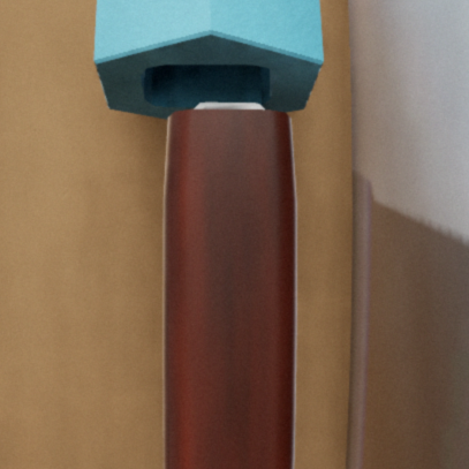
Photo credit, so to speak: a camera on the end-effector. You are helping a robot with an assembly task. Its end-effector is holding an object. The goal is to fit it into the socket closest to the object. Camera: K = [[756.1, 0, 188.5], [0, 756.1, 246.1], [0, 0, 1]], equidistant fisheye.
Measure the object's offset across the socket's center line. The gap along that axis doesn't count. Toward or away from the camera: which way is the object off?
Toward the camera
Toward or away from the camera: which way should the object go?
Away from the camera
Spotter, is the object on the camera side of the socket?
Yes
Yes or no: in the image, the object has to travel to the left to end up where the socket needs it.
Yes
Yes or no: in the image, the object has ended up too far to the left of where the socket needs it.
No
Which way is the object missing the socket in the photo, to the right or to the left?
It's missing it to the right.
